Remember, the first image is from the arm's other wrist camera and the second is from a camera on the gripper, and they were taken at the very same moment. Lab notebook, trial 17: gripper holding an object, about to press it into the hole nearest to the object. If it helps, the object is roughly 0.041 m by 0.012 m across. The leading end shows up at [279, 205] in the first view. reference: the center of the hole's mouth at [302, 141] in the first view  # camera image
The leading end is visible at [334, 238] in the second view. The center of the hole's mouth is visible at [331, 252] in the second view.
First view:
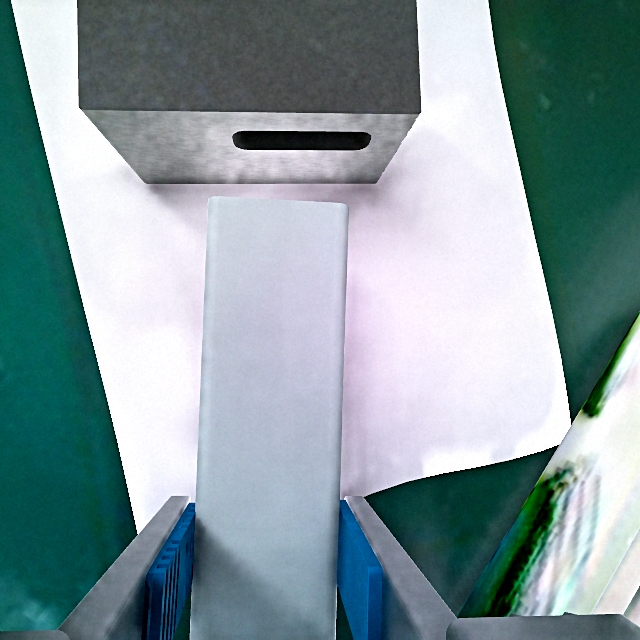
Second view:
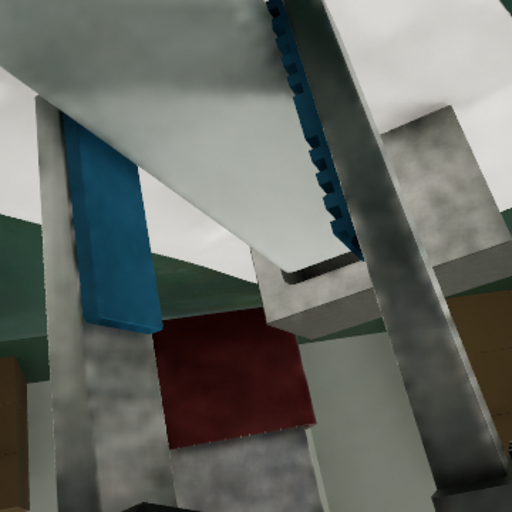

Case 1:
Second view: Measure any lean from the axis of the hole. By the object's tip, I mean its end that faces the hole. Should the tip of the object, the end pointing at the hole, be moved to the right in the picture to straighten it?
Yes

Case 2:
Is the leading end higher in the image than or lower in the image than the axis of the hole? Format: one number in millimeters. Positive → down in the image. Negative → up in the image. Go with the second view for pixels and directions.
1.5

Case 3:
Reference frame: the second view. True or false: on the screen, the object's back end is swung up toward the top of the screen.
True

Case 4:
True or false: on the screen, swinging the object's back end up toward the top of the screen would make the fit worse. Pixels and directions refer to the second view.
True

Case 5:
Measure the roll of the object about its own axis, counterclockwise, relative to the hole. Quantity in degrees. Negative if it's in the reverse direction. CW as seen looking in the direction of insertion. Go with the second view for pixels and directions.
1

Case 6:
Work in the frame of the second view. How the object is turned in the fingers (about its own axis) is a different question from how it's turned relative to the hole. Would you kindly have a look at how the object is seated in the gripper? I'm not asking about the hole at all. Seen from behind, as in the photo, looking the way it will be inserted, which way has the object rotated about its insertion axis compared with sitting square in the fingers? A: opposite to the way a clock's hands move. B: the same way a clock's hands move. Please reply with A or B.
A

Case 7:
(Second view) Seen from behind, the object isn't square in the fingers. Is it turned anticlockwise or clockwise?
anticlockwise

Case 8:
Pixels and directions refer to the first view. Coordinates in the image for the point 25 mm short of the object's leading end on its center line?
[276, 289]

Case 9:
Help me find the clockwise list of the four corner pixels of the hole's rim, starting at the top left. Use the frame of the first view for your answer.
[230, 130], [374, 131], [365, 150], [235, 149]

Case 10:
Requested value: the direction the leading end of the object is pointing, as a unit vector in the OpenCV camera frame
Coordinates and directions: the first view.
[0.03, -1.00, 0.03]

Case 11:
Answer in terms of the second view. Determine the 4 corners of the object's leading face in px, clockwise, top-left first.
[274, 243], [387, 200], [399, 233], [282, 275]

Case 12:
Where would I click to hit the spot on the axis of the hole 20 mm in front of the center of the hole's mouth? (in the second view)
[311, 238]

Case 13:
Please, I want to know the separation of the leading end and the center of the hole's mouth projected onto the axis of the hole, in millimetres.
21.0

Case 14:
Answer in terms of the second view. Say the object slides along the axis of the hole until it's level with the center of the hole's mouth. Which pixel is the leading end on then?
[353, 253]

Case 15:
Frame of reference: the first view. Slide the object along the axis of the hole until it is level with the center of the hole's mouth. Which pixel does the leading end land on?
[277, 136]

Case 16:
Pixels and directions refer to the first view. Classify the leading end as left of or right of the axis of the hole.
left

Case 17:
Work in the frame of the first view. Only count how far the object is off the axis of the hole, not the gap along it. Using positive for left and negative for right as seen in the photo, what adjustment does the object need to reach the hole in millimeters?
-7.6 mm
